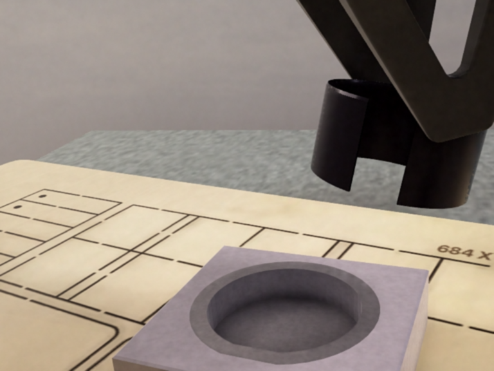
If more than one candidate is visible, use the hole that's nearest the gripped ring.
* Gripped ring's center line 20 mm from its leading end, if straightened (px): [387, 109]

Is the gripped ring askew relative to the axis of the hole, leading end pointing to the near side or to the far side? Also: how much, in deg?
Near side, 3°

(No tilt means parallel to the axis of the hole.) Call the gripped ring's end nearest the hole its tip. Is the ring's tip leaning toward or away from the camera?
It's leaning toward the camera.
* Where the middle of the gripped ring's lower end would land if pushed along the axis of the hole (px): [387, 297]
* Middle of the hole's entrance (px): [283, 305]

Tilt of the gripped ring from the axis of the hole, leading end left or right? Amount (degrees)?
Left, 13°

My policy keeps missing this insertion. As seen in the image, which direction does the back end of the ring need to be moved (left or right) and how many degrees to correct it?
Left, 13 degrees

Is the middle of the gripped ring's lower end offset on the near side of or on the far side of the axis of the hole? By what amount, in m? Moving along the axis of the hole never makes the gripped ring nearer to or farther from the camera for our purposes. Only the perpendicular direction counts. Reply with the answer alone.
Far side, 0.005 m

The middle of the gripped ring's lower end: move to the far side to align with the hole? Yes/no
No
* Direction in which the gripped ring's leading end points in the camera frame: [-0.15, 0.94, 0.31]
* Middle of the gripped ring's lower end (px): [387, 179]
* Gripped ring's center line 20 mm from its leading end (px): [403, 109]
